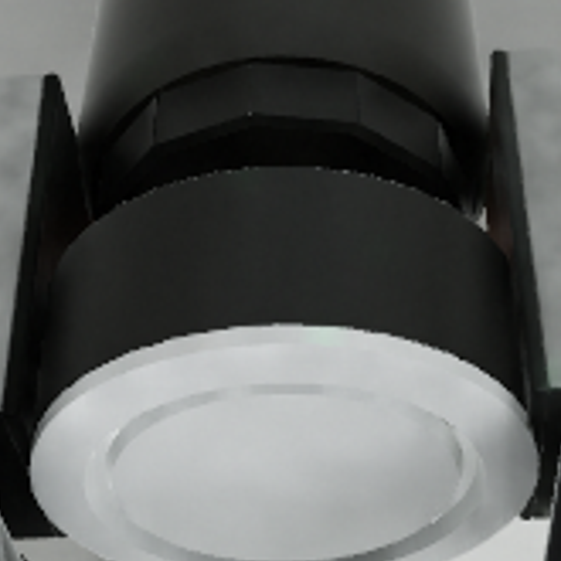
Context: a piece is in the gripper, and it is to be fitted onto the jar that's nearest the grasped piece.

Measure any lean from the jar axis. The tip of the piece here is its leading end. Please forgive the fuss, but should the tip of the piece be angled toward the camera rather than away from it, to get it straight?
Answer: No
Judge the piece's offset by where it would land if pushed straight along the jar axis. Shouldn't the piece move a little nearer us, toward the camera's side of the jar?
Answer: No
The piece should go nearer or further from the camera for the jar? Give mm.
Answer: Further, 1.8 mm.
